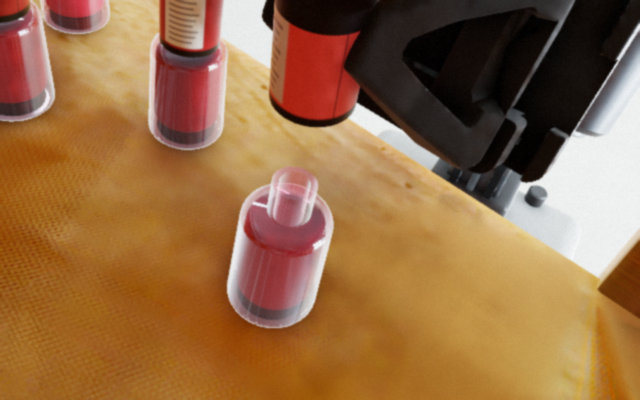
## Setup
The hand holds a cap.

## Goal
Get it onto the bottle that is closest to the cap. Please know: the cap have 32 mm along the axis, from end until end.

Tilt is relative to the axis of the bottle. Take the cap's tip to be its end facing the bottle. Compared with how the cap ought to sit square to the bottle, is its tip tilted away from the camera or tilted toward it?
Away from the camera
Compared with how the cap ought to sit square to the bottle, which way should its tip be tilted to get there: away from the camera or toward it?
Toward it
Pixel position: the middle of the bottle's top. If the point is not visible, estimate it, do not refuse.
(295, 182)
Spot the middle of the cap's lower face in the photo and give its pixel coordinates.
(312, 96)
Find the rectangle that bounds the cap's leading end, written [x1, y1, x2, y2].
[269, 67, 356, 127]
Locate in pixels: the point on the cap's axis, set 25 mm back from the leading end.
(325, 9)
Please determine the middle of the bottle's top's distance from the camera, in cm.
18.3 cm
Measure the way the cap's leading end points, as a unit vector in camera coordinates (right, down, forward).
[-0.11, 0.63, 0.77]
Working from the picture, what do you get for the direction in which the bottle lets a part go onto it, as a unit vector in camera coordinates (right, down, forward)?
[-0.18, 0.67, 0.72]
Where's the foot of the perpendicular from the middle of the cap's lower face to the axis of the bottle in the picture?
(313, 97)
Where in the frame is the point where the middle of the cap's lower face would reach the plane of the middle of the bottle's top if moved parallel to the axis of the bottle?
(294, 181)
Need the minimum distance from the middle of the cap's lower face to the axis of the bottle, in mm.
0.6 mm
